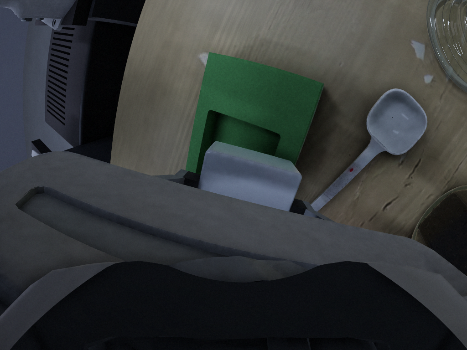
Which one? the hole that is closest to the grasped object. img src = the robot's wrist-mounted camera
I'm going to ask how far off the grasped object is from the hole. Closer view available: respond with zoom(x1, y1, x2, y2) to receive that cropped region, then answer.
zoom(120, 40, 380, 300)
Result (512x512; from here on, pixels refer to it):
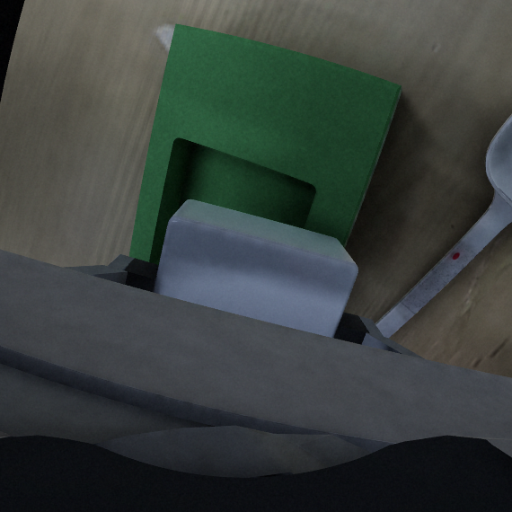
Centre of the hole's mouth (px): (223, 230)
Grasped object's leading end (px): (243, 291)
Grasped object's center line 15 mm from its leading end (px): (242, 308)
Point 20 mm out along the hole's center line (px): (200, 246)
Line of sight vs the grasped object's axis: 21.8 deg
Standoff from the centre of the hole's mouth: 13.4 mm
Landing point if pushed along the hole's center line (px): (255, 277)
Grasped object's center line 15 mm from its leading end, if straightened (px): (227, 309)

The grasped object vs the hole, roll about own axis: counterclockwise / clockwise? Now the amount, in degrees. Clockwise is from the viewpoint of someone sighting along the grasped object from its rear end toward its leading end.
Counterclockwise, 1.7 deg

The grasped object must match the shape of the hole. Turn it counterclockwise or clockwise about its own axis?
Clockwise

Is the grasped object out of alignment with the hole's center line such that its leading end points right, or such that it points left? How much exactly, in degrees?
Left, 19.4 deg

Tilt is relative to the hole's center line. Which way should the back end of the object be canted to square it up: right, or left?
It should be canted left.

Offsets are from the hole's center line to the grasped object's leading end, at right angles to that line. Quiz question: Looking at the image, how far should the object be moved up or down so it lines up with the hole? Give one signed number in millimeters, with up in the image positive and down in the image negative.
+17.4 mm

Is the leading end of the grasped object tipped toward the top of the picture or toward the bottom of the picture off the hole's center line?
Down

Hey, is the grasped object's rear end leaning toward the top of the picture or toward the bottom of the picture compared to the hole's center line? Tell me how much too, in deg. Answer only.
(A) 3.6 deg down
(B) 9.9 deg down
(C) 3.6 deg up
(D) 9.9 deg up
C
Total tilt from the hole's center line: 19.8 deg
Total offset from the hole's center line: 22.0 mm
